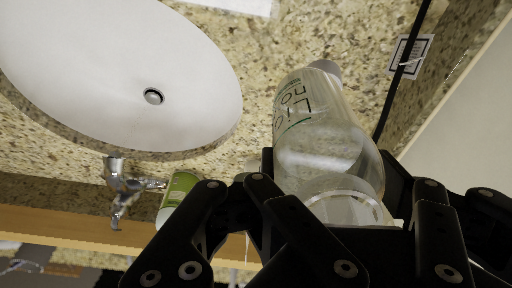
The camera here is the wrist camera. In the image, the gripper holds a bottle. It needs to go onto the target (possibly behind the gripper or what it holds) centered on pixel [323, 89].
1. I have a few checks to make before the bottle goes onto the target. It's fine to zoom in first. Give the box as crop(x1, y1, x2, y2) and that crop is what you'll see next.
crop(230, 20, 450, 240)
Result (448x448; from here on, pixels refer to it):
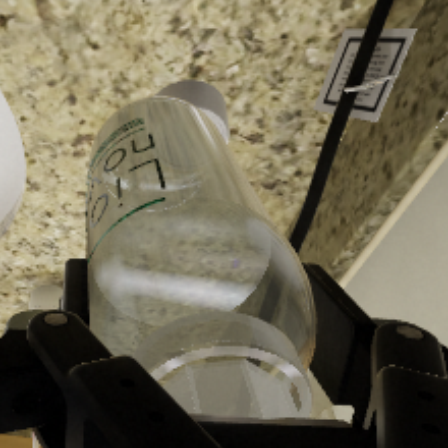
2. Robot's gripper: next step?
Swing the bottle's back end 4 degrees to the left and 13 degrees away from the viewer, pivoting on its leading end. Shift the bottle 15.7 mm to the right. Then guide it straight on.
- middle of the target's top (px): (189, 140)
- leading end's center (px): (154, 157)
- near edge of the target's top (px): (185, 107)
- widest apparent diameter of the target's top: 80 px
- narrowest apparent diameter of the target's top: 63 px
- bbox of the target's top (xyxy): [151, 107, 228, 171]
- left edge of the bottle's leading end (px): (92, 170)
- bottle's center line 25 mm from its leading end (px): (160, 182)
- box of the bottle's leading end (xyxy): [91, 95, 219, 213]
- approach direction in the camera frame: [0.06, -0.71, 0.70]
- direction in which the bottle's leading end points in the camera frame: [0.05, -0.53, 0.85]
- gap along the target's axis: 7.4 mm
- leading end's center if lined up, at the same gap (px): (191, 150)
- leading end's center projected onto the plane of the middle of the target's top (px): (153, 147)
